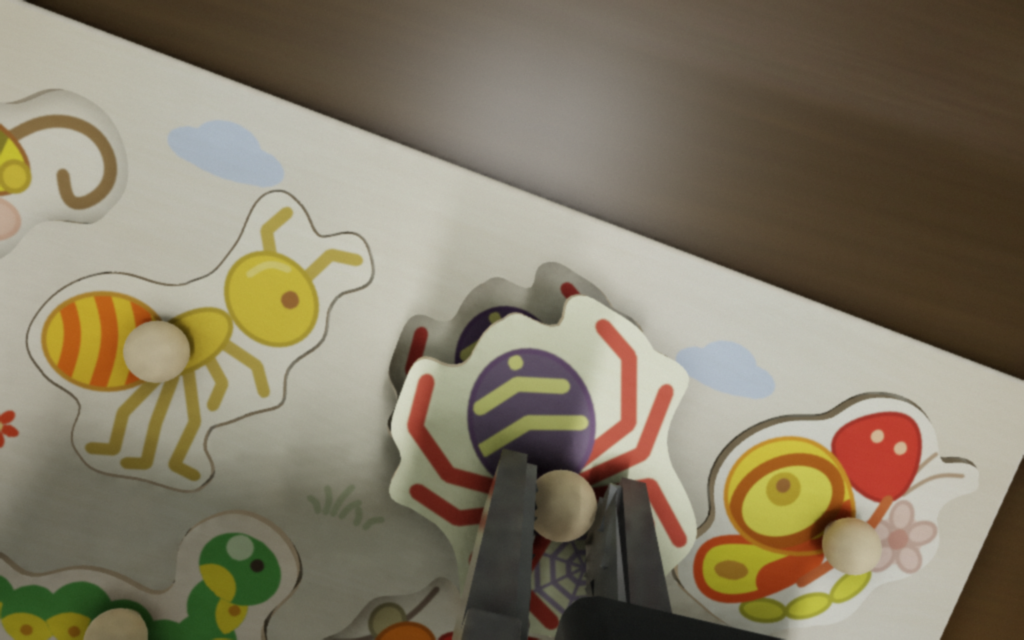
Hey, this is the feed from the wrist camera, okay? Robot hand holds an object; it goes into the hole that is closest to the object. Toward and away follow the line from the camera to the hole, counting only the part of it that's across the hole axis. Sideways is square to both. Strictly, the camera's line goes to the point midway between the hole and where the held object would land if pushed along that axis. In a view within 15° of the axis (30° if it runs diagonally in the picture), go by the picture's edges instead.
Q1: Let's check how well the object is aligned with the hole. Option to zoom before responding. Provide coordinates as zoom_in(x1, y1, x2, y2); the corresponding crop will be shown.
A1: zoom_in(230, 30, 840, 640)
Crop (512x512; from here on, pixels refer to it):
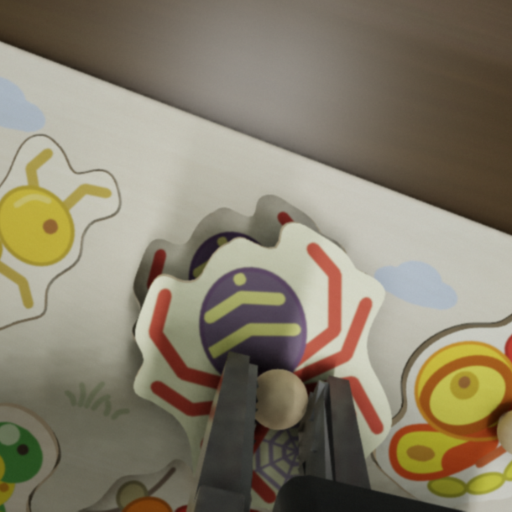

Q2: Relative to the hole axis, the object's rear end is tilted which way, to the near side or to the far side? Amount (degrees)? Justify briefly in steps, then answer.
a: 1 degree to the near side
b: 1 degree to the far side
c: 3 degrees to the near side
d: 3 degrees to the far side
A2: If it were straight, the object would be seen about 20° from end-on
It's seen about 17° from end-on
Its rear end leans 20 - 17 = 3° to the near side, so its leading end points to the far side
Final answer: c

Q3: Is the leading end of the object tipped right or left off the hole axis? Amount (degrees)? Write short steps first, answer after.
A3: Leading end at [269, 366]
10 mm back along its center line: [274, 379]
If it were straight, that would be at [275, 381]
The difference has a component of 0.3 px left
At about 4.72 px/mm, that's 0.3 / 4.72 = 0.1 mm
Its rear end leans asin(0.1 / 10) = 1° that way, so its leading end points right
Final answer: Right, 1 degree

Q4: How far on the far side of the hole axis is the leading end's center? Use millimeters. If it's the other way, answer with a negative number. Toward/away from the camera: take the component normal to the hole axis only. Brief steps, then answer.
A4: Leading end at [269, 366], hole at [249, 320]
Gap along the axis ≈ 29.8 mm
Pushed straight in, it lands at [255, 330]
Its miss has a component of 11.3 px to the far side
Scale that way ≈ 3.64 px/mm
Offset = 11.3 / 3.64 = 3.1 mm
Final answer: 3.1
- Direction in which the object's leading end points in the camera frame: [-0.06, -0.11, 0.99]
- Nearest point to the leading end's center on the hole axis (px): [262, 354]
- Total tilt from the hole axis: 3 degrees
